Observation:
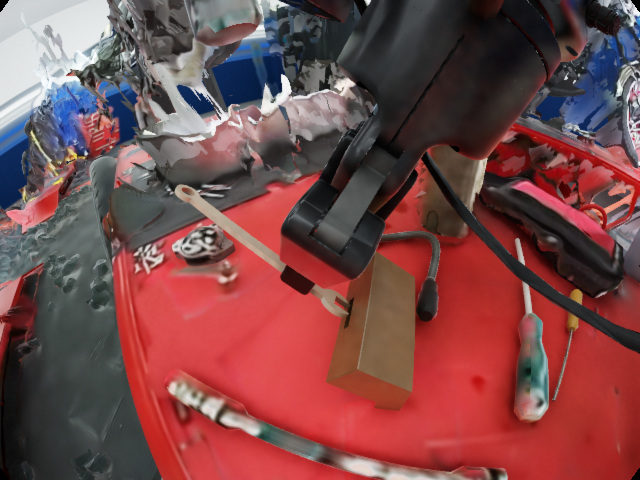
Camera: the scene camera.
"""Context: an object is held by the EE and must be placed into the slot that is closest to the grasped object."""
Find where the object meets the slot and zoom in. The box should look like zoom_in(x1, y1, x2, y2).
zoom_in(230, 230, 370, 370)
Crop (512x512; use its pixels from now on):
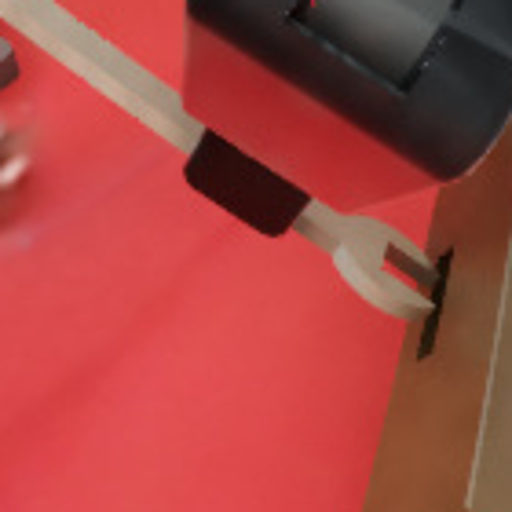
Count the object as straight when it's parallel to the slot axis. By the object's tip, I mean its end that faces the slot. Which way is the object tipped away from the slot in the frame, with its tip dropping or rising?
dropping
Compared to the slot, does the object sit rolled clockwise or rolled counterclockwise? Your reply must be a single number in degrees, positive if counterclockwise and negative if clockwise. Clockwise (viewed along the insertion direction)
22
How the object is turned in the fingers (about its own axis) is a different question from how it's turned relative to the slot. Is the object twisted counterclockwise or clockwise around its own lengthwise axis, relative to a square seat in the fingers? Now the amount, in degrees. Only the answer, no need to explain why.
22° counterclockwise
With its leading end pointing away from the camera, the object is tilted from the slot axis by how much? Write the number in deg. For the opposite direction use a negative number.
-7
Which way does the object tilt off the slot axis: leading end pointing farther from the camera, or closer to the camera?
Closer
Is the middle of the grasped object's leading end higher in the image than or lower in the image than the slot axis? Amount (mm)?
0.6 mm higher
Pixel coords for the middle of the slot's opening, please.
(435, 302)
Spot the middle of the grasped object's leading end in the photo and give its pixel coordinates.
(432, 297)
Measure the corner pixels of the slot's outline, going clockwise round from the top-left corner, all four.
(438, 257), (454, 245), (432, 352), (415, 363)
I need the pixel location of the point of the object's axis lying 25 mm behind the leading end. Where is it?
(325, 224)
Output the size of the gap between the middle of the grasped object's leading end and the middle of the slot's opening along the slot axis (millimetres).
1.1
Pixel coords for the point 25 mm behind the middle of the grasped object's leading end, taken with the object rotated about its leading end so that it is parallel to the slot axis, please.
(322, 235)
